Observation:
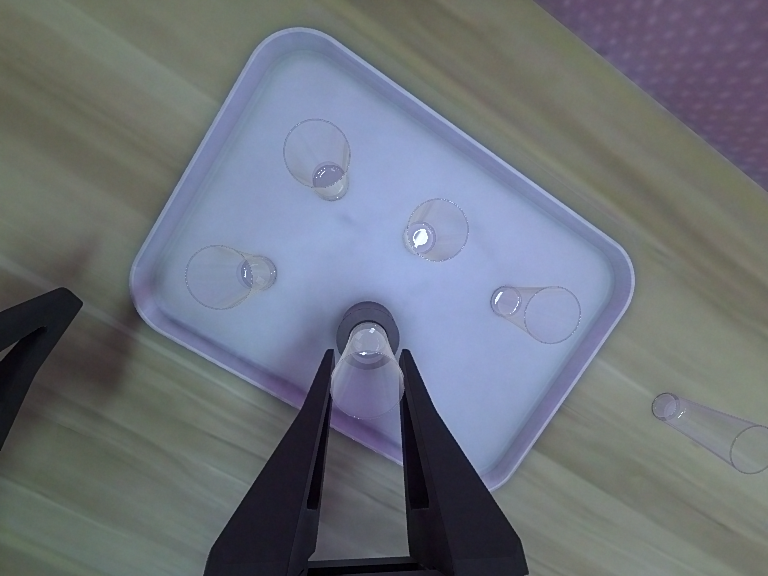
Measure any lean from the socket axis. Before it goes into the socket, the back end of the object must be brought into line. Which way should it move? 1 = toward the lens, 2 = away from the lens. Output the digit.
1
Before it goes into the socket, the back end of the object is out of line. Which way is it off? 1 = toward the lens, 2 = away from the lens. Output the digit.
2
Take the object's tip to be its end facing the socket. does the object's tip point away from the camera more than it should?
no
